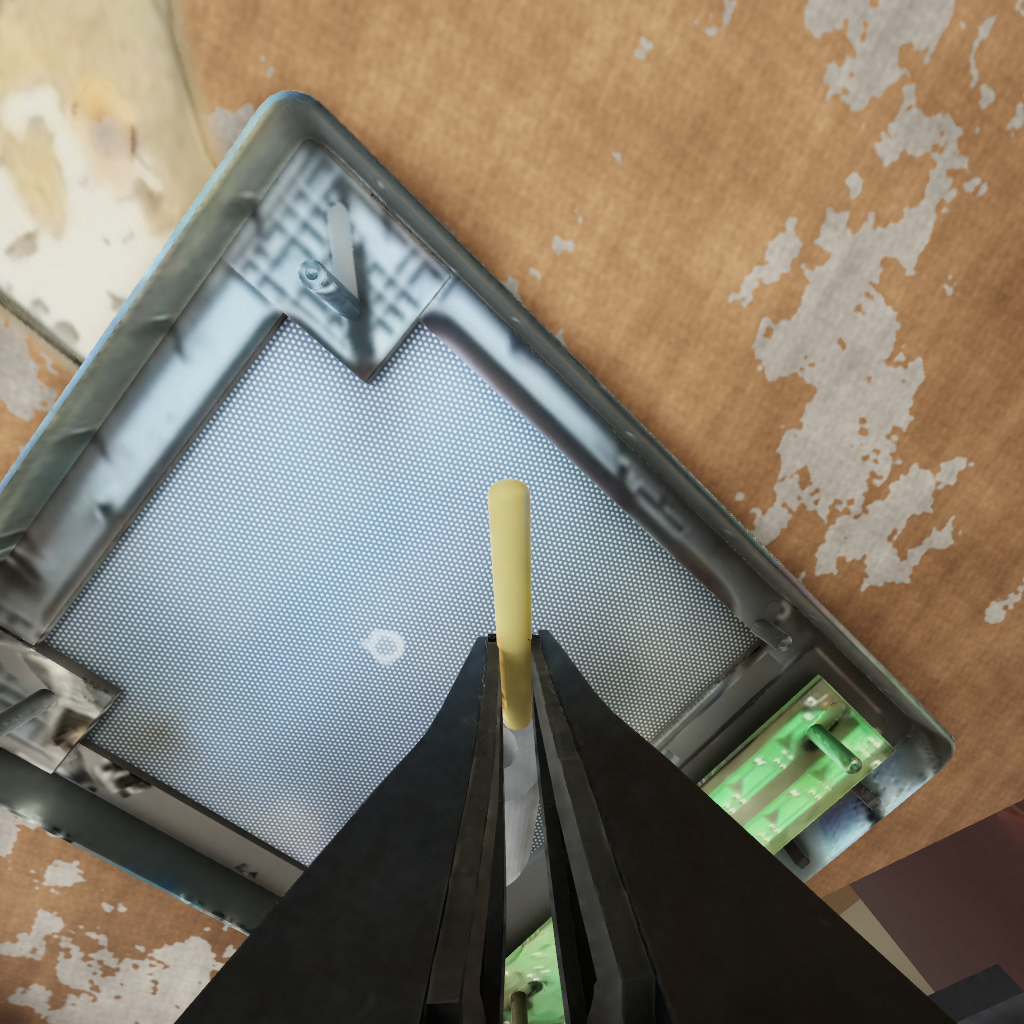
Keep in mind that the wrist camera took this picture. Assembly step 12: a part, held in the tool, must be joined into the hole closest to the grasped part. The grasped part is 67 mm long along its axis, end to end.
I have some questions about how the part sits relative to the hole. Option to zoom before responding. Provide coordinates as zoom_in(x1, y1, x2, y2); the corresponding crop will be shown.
zoom_in(400, 630, 600, 830)
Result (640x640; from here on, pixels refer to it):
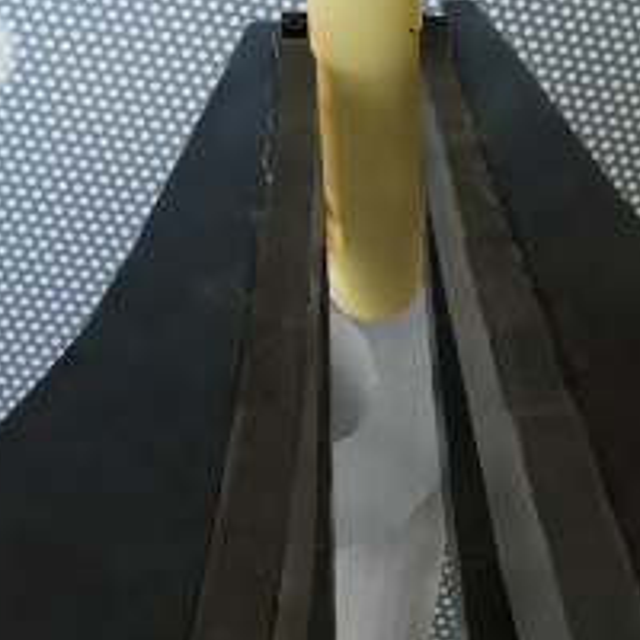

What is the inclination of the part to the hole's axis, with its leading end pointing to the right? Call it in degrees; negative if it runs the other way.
5.3

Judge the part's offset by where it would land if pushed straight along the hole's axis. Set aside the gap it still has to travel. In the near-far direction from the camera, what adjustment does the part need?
Move it farther from the camera.

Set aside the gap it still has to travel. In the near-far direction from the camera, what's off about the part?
It's too near the camera.

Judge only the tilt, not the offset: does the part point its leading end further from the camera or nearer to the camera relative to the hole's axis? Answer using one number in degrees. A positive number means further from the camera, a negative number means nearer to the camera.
1.4

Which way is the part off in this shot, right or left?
It's off to the right.
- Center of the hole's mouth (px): (305, 373)
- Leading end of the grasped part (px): (374, 289)
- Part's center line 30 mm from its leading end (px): (364, 14)
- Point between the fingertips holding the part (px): (366, 76)
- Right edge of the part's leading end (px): (419, 291)
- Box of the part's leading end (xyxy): [330, 250, 419, 332]
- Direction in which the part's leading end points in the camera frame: [0.03, 0.90, 0.44]
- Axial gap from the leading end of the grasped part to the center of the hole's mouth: 15.7 mm
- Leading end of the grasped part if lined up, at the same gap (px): (314, 254)
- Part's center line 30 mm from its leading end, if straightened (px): (404, 10)
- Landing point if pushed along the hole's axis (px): (362, 409)
